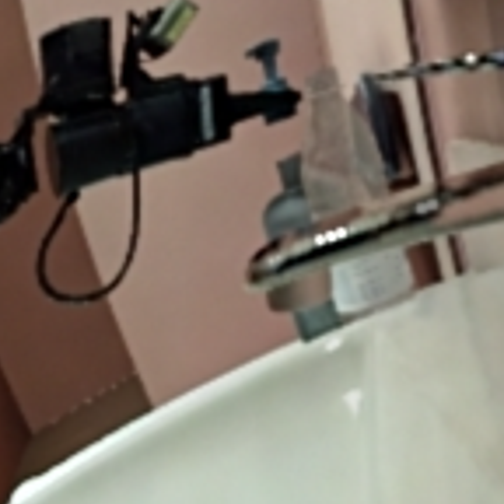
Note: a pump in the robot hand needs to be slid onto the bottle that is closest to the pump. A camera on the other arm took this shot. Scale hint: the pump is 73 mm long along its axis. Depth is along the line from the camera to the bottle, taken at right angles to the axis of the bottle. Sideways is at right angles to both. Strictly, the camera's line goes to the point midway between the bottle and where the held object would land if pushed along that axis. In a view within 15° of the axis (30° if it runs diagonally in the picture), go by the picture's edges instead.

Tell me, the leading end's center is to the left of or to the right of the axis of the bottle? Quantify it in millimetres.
Can't tell exactly from this view: somewhere between 3.0 mm left and 9.0 mm right. I'd look again from closer, or from another side.
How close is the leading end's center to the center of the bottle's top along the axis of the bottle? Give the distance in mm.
Can't tell exactly from this far: roughly 19 to 98 mm. A closer look would settle it.
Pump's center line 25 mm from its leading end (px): (275, 93)
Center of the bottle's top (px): (288, 156)
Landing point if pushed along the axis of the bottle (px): (290, 155)
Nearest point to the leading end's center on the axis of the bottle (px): (280, 121)
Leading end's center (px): (282, 120)
